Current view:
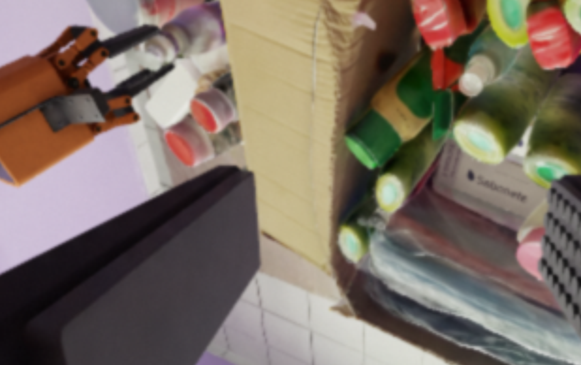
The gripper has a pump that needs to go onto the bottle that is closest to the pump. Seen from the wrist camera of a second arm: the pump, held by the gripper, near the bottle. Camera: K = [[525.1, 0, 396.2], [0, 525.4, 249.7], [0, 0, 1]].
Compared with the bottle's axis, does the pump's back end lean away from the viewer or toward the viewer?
Toward

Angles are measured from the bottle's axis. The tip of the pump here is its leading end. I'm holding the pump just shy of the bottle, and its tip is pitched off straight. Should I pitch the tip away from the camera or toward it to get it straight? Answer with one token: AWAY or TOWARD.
TOWARD

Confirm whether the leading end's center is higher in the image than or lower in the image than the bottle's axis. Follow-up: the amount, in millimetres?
Lower, 0.6 mm

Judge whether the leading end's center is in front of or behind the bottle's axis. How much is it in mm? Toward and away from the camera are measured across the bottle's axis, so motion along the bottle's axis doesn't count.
Hard to tell from this view: somewhere between 5.0 mm in front and 9.0 mm behind. I'd look again from closer, or from another side.

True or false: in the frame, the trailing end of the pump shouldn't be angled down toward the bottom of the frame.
True

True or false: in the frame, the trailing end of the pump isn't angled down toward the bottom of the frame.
False

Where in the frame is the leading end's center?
(160, 47)

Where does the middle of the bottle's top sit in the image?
(166, 44)

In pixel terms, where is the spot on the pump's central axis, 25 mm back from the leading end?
(150, 59)

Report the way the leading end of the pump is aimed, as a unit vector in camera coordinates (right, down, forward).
[0.11, -0.72, 0.68]

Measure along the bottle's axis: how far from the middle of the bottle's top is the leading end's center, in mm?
Can't tell exactly at this size: probably 0 to 59 mm. A closer look would settle it.

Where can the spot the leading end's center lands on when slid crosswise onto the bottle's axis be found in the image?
(160, 47)

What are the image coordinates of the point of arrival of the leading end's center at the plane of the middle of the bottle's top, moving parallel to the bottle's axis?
(166, 45)

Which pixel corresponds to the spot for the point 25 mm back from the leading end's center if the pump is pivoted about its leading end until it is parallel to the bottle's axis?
(142, 55)
